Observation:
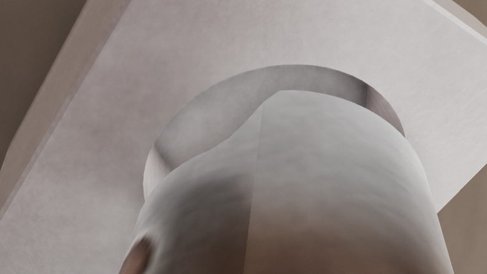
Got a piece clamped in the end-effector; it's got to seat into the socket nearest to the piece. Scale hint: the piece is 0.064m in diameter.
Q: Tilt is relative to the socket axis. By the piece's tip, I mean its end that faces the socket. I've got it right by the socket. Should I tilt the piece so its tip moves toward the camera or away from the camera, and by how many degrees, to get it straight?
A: Tip toward the camera, 3°

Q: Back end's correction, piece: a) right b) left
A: a

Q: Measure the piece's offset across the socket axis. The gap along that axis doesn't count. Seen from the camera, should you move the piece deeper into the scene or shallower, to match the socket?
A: Deeper
